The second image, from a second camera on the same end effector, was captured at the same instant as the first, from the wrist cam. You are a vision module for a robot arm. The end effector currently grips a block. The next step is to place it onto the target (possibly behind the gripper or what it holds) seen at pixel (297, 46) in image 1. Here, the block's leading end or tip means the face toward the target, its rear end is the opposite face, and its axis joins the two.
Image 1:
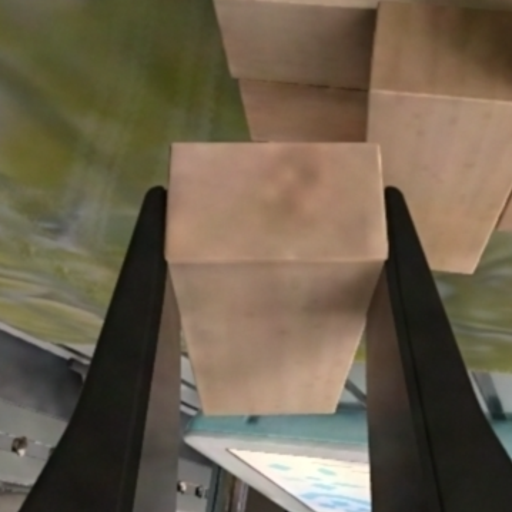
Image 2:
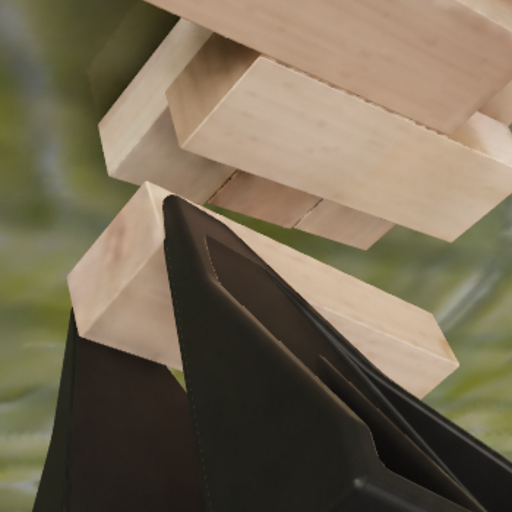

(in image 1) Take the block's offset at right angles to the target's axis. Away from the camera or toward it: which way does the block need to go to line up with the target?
toward
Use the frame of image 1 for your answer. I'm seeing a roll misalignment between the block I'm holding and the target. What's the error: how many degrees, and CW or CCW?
4° CW
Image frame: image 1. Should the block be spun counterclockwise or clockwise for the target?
Counterclockwise
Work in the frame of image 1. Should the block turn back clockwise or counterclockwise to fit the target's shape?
counterclockwise
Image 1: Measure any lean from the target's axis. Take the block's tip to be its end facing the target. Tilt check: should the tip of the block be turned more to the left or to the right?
right
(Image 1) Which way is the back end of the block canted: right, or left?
It's canted right.
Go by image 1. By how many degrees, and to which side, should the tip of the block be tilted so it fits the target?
8° to the right
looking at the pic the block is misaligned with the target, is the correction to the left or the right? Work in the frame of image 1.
to the left
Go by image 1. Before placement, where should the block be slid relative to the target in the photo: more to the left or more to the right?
It should be slid more to the left.
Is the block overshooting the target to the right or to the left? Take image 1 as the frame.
right
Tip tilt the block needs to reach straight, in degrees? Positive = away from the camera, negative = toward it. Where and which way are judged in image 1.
-5°
